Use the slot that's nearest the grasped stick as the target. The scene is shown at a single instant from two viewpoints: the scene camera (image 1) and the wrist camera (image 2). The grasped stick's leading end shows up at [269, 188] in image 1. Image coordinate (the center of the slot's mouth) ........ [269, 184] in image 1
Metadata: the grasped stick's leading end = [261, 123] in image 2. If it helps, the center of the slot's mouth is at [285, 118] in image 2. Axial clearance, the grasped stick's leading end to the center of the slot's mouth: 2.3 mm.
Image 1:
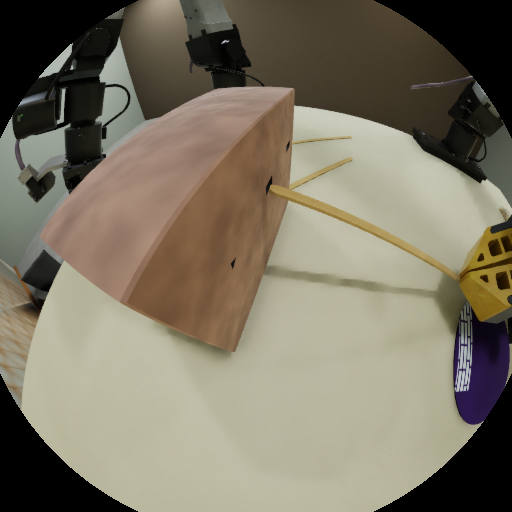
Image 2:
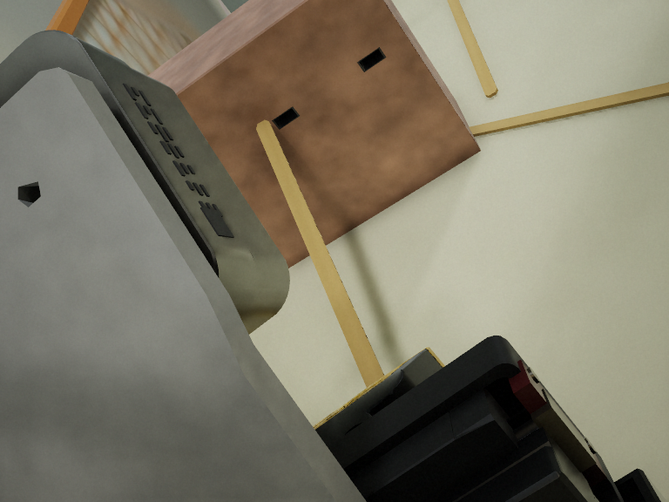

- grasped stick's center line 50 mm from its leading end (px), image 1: [379, 232]
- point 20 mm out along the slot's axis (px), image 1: [317, 194]
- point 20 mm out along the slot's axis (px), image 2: [287, 143]
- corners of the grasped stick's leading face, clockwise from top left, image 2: [255, 125], [266, 118], [268, 121], [257, 127]
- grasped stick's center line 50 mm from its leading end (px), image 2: [300, 210]
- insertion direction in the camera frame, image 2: [-0.08, -0.58, 0.81]
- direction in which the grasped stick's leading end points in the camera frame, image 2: [-0.31, -0.68, 0.66]
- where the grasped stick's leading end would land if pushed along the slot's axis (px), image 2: [261, 120]
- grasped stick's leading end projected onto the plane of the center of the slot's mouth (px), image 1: [263, 187]
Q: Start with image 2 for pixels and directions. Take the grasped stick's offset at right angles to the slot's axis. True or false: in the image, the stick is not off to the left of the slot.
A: False
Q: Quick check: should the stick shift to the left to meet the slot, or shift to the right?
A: It should shift to the right.
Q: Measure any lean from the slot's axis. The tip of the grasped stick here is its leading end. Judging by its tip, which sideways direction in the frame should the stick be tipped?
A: Right
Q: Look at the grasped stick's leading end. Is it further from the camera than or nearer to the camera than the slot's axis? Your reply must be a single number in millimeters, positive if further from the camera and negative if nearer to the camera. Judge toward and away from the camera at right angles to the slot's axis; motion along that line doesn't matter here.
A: +1
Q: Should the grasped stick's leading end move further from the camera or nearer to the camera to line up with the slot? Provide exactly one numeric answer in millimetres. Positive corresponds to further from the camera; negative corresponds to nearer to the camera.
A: -1
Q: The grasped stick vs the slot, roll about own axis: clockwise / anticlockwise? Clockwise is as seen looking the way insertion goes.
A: clockwise
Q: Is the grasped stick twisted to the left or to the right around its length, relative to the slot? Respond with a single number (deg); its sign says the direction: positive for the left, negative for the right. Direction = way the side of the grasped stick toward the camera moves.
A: -9
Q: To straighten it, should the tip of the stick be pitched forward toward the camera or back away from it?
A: The tip should be pitched back away from the camera.
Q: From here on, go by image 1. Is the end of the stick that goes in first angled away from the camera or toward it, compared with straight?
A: toward
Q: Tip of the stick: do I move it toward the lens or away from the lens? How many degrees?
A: Away from the lens, 15°
